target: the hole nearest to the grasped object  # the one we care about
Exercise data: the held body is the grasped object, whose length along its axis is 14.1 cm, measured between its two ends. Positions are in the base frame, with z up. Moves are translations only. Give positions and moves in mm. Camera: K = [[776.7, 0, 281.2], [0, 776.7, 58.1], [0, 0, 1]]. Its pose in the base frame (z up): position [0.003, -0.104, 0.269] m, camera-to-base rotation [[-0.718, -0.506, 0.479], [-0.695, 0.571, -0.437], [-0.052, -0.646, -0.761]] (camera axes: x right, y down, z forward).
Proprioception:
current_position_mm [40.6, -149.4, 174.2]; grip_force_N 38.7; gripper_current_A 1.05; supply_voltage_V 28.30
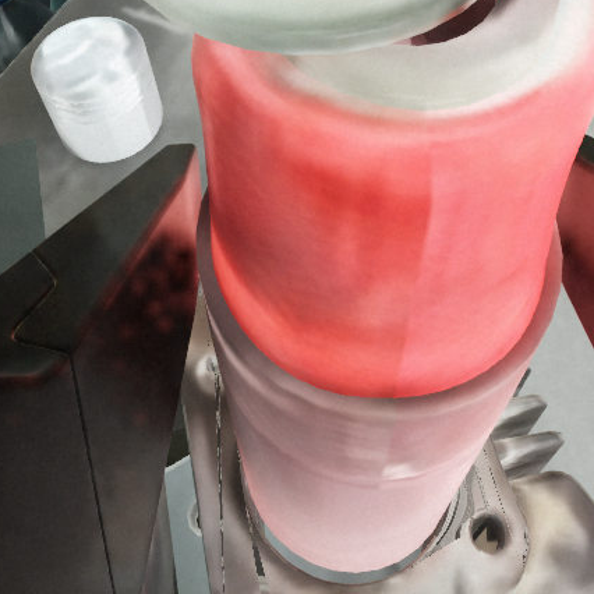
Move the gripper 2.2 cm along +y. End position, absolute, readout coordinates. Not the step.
[40.6, -127.4, 174.2]
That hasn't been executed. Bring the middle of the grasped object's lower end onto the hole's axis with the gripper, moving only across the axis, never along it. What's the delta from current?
[0.2, 0.1, 0.0]
